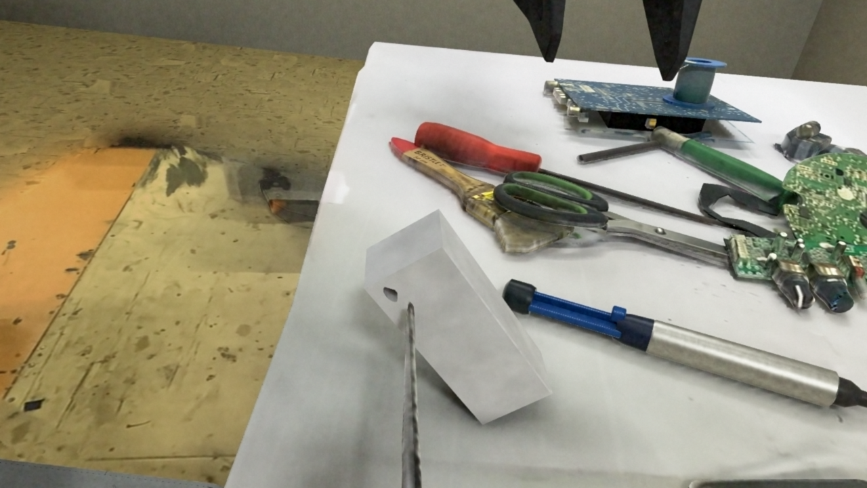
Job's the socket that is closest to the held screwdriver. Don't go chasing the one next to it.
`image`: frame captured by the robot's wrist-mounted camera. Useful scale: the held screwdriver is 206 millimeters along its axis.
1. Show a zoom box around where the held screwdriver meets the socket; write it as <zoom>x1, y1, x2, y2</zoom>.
<zoom>360, 240, 480, 360</zoom>
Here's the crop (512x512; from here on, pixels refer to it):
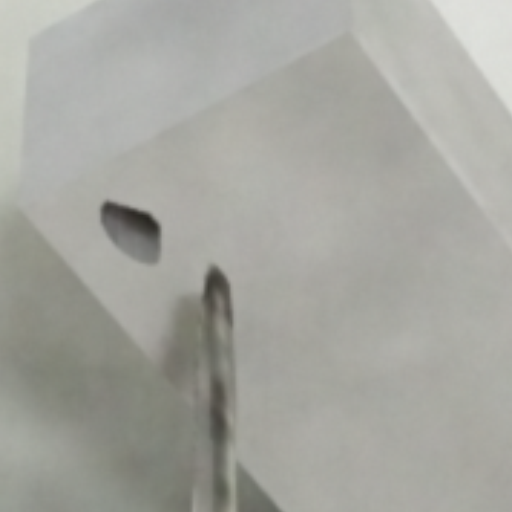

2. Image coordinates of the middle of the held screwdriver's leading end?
(217, 272)

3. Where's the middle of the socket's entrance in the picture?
(134, 231)

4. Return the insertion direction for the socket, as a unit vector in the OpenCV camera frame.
[-0.05, -0.55, 0.83]

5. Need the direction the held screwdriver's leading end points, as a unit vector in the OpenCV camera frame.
[-0.03, -0.51, 0.86]

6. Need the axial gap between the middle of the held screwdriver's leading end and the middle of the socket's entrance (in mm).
10.2

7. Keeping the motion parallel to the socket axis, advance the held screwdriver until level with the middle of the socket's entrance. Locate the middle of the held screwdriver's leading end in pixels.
(214, 196)

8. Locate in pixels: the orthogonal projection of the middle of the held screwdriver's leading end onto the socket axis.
(133, 308)

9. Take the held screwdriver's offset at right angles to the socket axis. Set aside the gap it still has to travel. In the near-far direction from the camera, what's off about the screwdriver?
It's too near the camera.

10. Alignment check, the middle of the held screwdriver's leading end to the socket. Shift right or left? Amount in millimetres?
6.9 mm left

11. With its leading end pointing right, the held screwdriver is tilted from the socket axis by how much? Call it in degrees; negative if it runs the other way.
1

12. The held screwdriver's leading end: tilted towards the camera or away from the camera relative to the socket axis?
away
